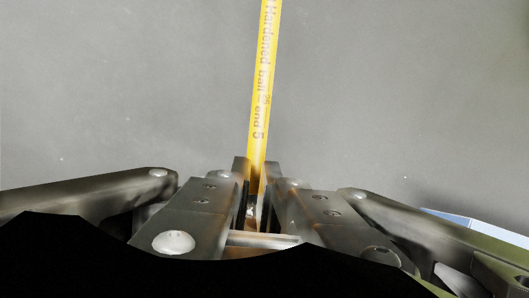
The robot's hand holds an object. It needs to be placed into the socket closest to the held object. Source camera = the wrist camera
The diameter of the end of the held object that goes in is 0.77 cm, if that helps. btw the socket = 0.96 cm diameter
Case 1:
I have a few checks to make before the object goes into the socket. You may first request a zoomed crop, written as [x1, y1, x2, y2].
[200, 160, 300, 260]
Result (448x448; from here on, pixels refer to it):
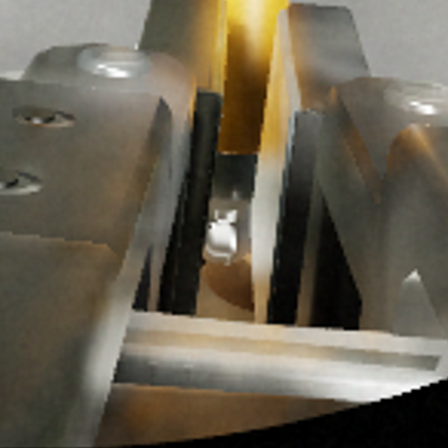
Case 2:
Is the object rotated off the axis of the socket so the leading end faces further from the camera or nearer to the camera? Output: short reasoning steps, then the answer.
If it were straight, the object would be seen about 57° from end-on
It's seen about 69° from end-on
Its back end leans 69 - 57 = 12° further from the camera, so its leading end points nearer to the camera
=> Nearer
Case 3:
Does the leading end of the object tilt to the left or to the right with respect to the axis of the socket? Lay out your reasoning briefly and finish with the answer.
Leading end at (221, 257)
10 mm back along its center line: (231, 155)
If it were straight, that would be at (248, 168)
The difference has a component of 19.9 px to the left
At about 10.68 px/mm, that's 19.9 / 10.68 = 1.9 mm
Its back end leans asin(1.9 / 10) = 11° that way, so its leading end points to the right
=> Right
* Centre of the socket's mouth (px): (251, 281)
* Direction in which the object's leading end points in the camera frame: [-0.10, 0.98, 0.16]
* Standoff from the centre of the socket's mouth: 1.5 mm
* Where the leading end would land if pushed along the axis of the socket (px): (217, 270)
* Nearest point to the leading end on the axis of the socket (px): (255, 268)
